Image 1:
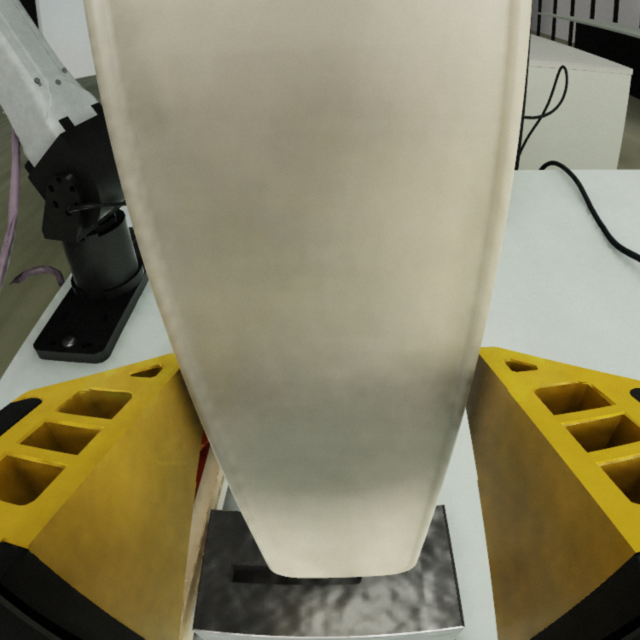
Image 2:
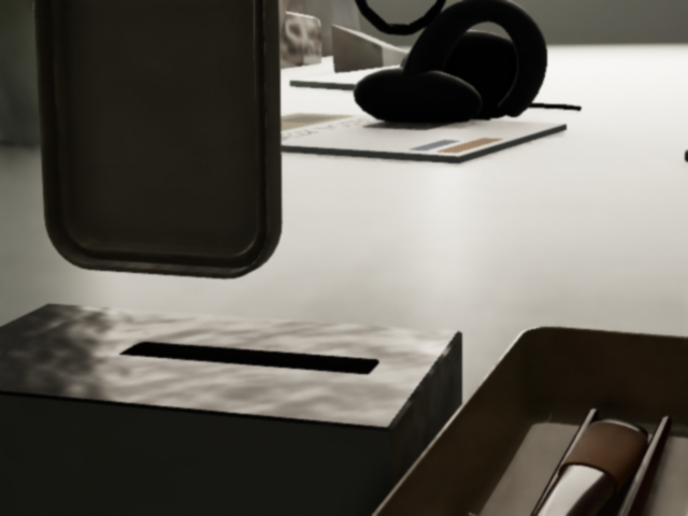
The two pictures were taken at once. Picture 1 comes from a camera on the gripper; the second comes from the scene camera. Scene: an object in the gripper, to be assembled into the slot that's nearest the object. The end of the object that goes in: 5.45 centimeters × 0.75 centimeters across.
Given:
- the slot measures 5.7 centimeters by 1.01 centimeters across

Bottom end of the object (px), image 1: (342, 569)
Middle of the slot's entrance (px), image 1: (293, 574)
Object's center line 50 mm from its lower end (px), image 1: (339, 524)
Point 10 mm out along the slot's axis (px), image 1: (291, 566)
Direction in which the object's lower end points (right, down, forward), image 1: [0.04, 0.84, 0.54]
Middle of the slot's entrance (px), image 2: (248, 357)
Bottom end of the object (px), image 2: (164, 272)
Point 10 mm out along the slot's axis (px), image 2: (246, 312)
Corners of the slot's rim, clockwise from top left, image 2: (117, 354), (139, 341), (382, 359), (368, 374)
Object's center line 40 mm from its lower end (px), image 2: (158, 88)
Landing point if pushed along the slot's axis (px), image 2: (168, 344)
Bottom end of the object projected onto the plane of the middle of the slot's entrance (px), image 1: (343, 582)
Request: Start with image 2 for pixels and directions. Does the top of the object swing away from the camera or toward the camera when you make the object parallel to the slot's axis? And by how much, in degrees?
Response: Toward, 2.9°
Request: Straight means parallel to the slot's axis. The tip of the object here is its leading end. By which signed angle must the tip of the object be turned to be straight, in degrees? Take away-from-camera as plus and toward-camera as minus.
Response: +2.9°
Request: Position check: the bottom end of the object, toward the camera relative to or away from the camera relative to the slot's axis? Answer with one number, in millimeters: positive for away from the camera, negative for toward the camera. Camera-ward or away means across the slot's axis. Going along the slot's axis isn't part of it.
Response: +12.6
